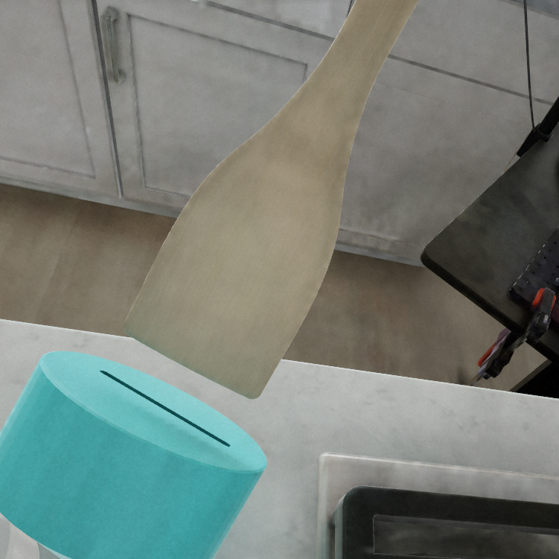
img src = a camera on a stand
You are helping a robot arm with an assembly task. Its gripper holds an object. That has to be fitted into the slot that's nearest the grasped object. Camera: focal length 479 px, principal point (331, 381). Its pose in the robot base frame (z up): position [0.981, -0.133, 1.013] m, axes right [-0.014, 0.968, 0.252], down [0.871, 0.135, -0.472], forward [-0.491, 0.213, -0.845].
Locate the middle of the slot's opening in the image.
(165, 408)
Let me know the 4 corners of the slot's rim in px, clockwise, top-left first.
(97, 370), (104, 370), (231, 445), (228, 447)
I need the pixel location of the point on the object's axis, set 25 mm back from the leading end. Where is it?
(218, 314)
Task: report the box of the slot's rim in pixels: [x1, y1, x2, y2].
[97, 370, 231, 447]
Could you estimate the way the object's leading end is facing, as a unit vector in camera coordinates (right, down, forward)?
[-0.49, 0.87, 0.04]
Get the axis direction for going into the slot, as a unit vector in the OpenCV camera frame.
[-0.50, 0.87, 0.04]
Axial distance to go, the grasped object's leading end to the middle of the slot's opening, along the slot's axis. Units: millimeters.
19.8 mm
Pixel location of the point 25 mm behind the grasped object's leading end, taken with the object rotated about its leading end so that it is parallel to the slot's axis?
(219, 314)
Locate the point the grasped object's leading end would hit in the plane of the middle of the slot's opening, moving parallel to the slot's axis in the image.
(165, 411)
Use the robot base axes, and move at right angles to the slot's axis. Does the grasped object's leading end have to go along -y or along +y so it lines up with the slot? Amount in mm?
0.6 mm -y
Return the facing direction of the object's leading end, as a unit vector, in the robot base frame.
[0.75, -0.34, -0.57]
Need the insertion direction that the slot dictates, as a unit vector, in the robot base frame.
[0.74, -0.36, -0.57]
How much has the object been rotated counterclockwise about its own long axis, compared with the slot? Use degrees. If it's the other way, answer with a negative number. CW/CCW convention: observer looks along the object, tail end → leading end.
+10
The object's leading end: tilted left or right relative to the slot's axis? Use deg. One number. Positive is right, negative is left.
+1
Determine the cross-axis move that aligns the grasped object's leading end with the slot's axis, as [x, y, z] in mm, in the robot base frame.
[-3.1, -0.6, -3.7]
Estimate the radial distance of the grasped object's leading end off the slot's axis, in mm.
4.9
